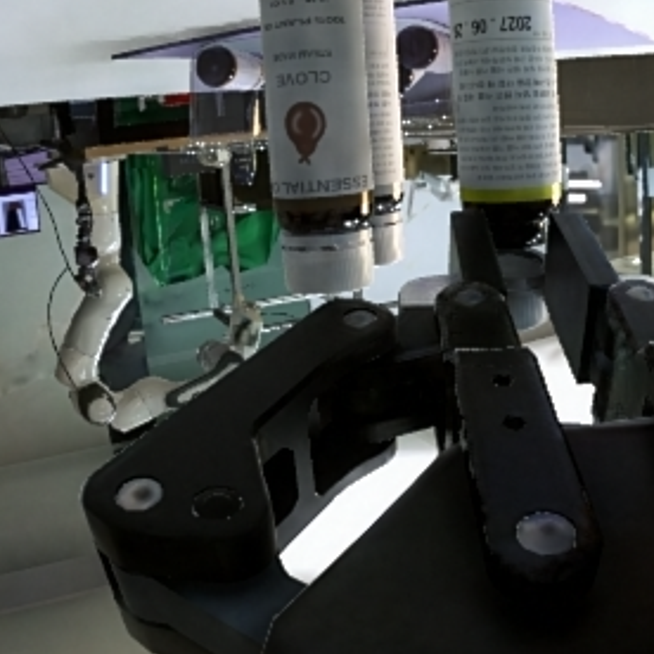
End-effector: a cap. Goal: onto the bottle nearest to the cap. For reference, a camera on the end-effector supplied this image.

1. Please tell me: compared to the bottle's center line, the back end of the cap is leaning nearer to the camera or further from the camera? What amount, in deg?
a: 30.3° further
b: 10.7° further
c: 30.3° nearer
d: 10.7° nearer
b
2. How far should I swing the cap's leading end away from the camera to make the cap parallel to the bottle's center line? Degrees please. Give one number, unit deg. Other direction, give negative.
10.7
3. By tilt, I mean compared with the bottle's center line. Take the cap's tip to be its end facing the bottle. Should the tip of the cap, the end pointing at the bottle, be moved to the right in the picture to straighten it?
No
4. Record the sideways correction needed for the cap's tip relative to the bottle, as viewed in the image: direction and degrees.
Left, 5.4°
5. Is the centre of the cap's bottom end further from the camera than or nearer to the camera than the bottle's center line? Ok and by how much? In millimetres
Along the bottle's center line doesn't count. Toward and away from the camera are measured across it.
Unclear from this view: somewhere between 3.0 mm nearer and 11.0 mm further. I'd look again from closer, or from another side.
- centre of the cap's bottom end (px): (508, 259)
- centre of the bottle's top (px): (512, 243)
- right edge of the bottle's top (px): (546, 241)
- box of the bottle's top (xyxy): [478, 237, 546, 249]
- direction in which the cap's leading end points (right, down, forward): [0.01, -0.93, -0.38]
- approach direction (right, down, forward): [-0.06, -0.98, -0.19]
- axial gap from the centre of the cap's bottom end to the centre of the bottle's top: 3.8 mm
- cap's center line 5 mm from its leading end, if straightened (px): (509, 280)
